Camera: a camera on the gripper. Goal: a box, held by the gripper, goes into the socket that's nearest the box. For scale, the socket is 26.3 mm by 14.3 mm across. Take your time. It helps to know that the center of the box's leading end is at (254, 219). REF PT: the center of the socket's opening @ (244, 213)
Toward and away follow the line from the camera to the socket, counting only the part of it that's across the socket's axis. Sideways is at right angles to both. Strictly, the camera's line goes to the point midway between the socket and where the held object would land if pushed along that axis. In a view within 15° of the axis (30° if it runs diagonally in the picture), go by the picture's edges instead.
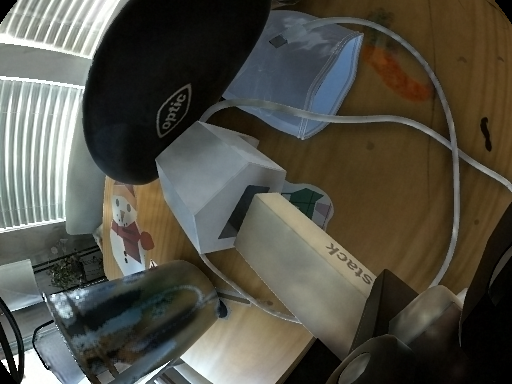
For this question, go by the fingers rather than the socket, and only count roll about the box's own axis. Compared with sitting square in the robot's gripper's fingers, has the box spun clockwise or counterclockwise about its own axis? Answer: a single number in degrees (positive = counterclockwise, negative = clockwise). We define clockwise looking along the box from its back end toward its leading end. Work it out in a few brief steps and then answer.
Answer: Across its leading end, its midline runs from (244, 241) to (267, 192)
Square in the fingers, that would run from (241, 242) to (269, 192)
So it's rolled about 7° counterclockwise
So: 7

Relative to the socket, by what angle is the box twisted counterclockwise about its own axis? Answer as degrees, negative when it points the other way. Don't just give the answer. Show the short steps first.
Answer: Across its leading end, its midline runs from (244, 241) to (267, 192)
Matched to the socket, that would run from (241, 242) to (270, 192)
So it's rolled about 8° counterclockwise
So: 8

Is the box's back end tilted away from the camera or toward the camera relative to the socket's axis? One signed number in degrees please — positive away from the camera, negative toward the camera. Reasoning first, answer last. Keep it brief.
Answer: Leading end at (254, 219)
50 mm back along its center line: (353, 316)
If it were straight, that would be at (352, 314)
The difference has a component of 2.4 px toward the camera
At about 0.56 px/mm, that's 2.4 / 0.56 = 4.3 mm
Its back end leans asin(4.3 / 50) = 5° that way, so its leading end points away from the camera
So: -5

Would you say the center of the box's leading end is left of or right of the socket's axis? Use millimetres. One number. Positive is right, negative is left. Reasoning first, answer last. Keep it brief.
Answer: Leading end at (254, 219), socket at (244, 213)
Gap along the axis ≈ 4.9 mm
Pushed straight in, it lands at (247, 211)
Its miss has a component of 3.8 px right
Scale that way ≈ 2.52 px/mm
Offset = 3.8 / 2.52 = 1.5 mm
So: 1.5

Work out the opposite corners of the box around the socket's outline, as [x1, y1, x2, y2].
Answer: [217, 184, 270, 239]

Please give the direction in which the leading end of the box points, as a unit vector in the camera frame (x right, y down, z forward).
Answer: [-0.60, -0.54, 0.59]
